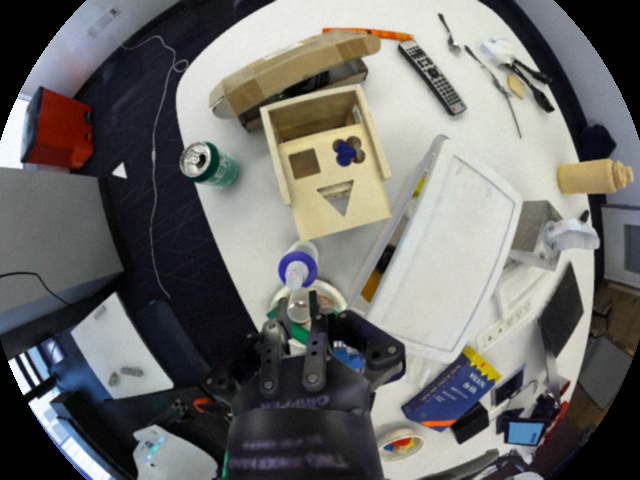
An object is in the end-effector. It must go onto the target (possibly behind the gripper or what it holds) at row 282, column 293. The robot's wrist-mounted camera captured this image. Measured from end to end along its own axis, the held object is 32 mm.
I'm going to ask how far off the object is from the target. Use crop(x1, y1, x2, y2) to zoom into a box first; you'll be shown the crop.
crop(250, 230, 350, 330)
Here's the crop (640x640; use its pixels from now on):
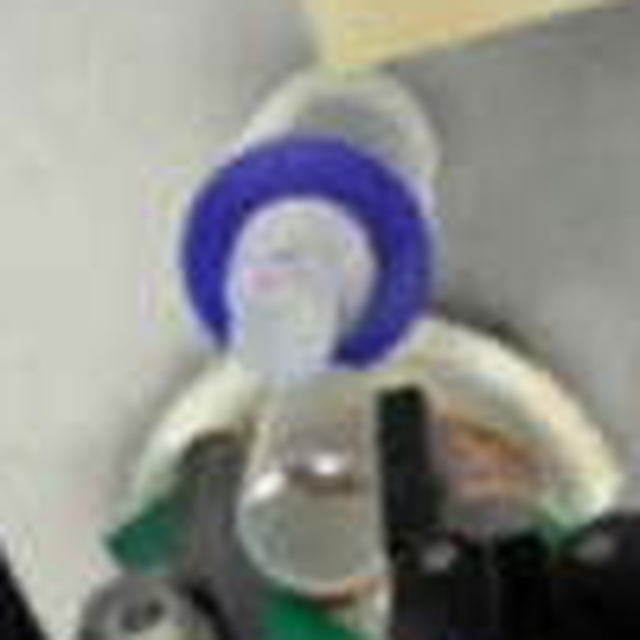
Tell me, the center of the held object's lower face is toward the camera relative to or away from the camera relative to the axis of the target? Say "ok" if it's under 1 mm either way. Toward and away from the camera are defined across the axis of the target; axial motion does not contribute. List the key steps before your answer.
Leading end at [335, 436], target at [280, 339]
Gap along the axis ≈ 17.5 mm
Pushed straight on, it lands at [342, 399]
Its miss has a component of 40.8 px away from the camera
Scale that way ≈ 5.66 px/mm
Offset = 40.8 / 5.66 = 7.2 mm
Final answer: Away
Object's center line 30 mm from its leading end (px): [319, 518]
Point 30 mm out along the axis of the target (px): [258, 398]
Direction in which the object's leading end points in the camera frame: [0.00, -0.14, 0.99]
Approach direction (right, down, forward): [0.00, -0.11, 0.99]
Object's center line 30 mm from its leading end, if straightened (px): [319, 512]
